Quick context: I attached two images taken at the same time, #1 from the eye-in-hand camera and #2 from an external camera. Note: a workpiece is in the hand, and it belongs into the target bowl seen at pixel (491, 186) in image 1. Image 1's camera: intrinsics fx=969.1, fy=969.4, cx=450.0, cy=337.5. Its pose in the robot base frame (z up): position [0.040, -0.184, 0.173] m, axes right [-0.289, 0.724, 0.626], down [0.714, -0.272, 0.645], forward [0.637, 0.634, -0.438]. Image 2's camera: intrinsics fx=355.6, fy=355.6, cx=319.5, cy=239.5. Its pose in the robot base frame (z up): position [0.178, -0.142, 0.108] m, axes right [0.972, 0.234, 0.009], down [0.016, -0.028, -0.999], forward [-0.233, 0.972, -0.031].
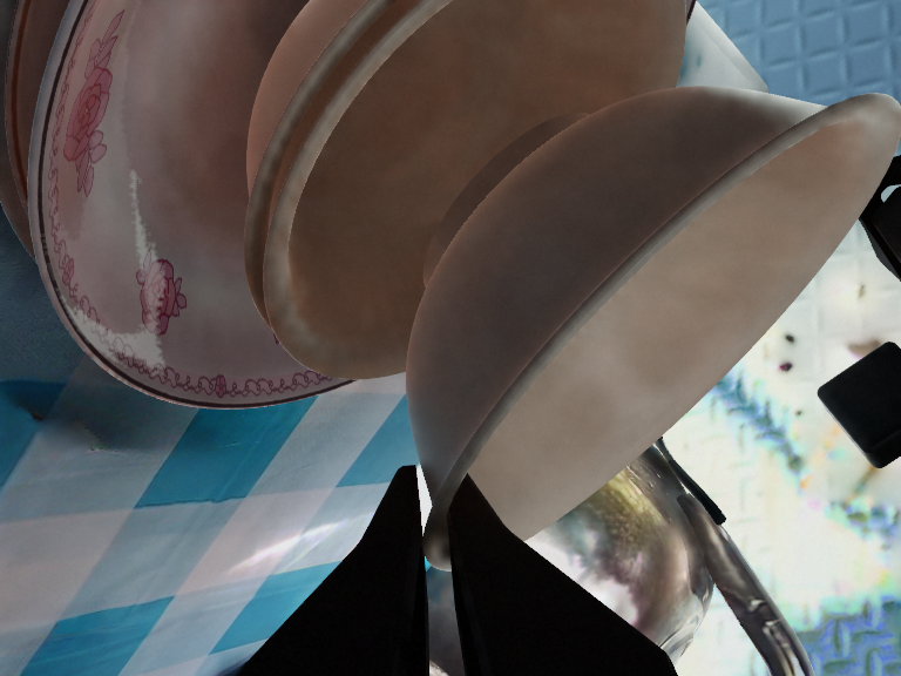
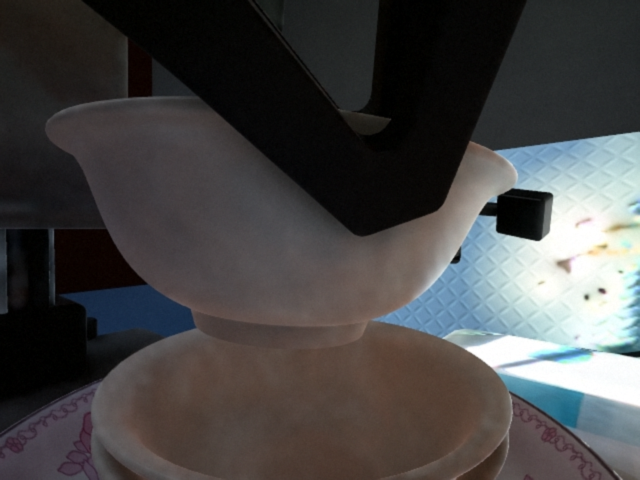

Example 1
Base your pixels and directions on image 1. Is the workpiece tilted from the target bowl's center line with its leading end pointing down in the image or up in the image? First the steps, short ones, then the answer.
Leading end at [516, 212]
30 mm back along its center line: [620, 312]
If it were straight, that would be at [621, 306]
The difference has a component of 5.2 px down in the image
At about 5.35 px/mm, that's 5.2 / 5.35 = 1.0 mm
Its tail end leans asin(1.0 / 30) = 2° that way, so its leading end points up in the image
=> up
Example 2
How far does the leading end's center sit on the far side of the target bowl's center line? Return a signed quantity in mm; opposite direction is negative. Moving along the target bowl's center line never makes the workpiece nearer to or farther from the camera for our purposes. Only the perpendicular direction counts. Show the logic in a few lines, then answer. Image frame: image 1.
Image 1: leading end at [516, 212], target bowl at [491, 186]
Image 2: leading end at [281, 322], target bowl at [308, 362]
Let g be the gap along the axis, d the offset away from image 1's camera, and s the offset downward in image 1
s ≈ 0.5 mm
In image 1 it looks 7.3 mm out along the axis: 0.86 g + 0.51 d = 7.3
In image 2 it looks -8.0 mm across the axis (right is positive): 0.78 d + 0.63 s = -8.0
Solving: g = 14.8 mm, d = -10.7 mm
=> -10.7
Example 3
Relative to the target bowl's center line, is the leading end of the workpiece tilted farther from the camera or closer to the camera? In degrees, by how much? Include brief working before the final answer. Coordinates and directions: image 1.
Leading end at [516, 212]
30 mm back along its center line: [620, 312]
If it were straight, that would be at [621, 306]
The difference has a component of 4.0 px farther from the camera
At about 1.82 px/mm, that's 4.0 / 1.82 = 2.2 mm
Its tail end leans asin(2.2 / 30) = 4° that way, so its leading end points closer to the camera
=> 4° closer
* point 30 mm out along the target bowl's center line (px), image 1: [585, 270]
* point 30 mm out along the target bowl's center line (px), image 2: [308, 268]
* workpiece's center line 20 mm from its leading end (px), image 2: [286, 254]
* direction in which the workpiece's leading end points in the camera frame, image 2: [-0.09, 1.00, 0.01]
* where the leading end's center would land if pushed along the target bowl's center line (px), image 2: [280, 372]
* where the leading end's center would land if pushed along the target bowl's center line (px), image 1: [469, 170]
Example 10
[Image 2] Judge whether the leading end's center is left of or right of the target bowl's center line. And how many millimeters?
8.3 mm left
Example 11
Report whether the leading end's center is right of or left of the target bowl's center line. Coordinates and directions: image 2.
left
